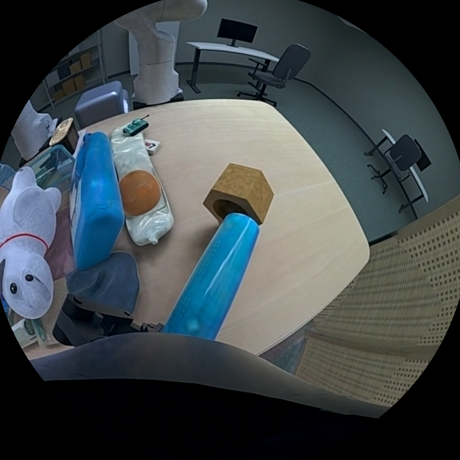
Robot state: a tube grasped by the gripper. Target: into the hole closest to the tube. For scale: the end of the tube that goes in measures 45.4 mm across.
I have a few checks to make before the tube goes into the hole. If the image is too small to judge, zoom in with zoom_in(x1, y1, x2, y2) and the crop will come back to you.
zoom_in(140, 160, 340, 360)
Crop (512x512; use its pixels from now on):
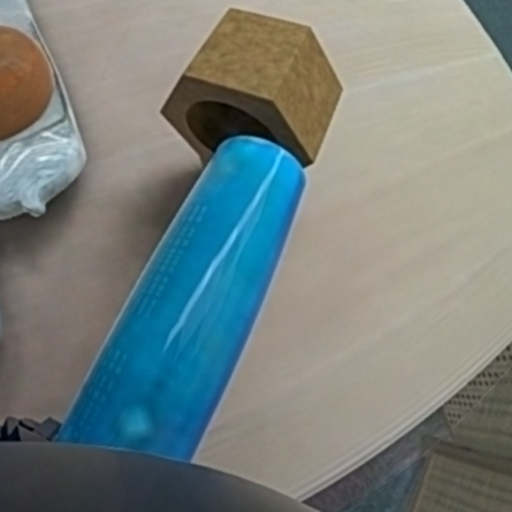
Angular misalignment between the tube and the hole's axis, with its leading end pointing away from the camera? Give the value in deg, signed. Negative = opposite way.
7
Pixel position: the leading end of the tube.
(261, 168)
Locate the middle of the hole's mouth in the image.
(231, 136)
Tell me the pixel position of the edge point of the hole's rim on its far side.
(223, 158)
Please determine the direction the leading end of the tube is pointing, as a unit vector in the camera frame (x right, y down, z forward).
[0.40, -0.76, 0.52]
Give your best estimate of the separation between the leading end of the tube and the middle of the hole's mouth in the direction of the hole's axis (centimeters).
0.94 cm
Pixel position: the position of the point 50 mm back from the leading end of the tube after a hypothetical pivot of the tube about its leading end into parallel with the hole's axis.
(213, 266)
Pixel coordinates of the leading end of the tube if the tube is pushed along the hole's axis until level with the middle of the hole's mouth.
(269, 152)
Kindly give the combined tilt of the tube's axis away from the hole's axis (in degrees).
7 deg
